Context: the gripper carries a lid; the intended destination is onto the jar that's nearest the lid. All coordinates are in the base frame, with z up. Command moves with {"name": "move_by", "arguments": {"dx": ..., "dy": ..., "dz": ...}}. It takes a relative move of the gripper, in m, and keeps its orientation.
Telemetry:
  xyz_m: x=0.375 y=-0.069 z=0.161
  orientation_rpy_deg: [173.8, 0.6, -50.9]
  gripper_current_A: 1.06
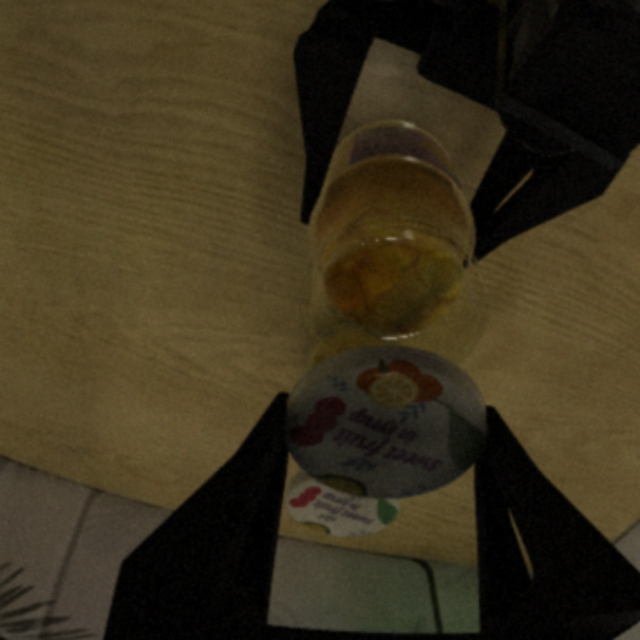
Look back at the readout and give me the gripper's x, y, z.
x=0.375 y=-0.069 z=0.161
